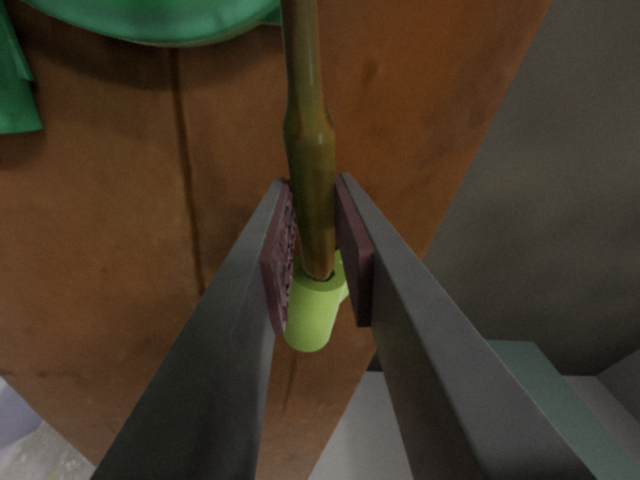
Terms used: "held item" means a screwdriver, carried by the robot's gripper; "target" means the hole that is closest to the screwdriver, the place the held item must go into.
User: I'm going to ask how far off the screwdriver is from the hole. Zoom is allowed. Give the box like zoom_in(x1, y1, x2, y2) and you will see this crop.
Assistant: zoom_in(230, 160, 410, 340)
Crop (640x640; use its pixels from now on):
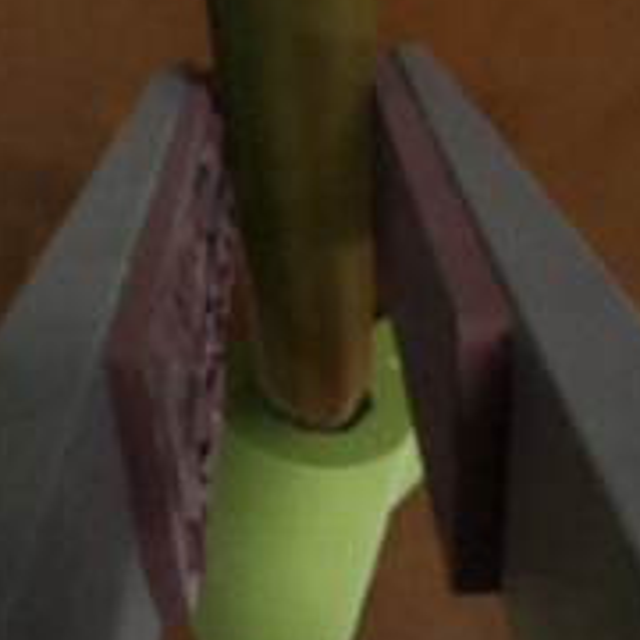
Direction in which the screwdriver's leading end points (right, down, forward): [0.05, 0.72, 0.69]

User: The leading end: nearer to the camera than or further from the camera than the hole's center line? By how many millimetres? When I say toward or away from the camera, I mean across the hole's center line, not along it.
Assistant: Nearer, 4.7 mm

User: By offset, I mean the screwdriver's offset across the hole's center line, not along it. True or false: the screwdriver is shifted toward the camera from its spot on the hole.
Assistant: True
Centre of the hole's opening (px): [315, 391]
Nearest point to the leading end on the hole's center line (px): [317, 385]

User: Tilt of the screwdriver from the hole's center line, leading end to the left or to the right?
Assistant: Right

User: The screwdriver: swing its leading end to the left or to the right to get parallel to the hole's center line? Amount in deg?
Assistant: Left, 10 deg

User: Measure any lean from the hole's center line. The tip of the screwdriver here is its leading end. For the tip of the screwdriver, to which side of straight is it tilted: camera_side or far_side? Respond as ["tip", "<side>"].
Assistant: ["tip", "far_side"]

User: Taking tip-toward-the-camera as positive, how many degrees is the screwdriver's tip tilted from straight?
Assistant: -10 degrees
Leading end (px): [319, 409]
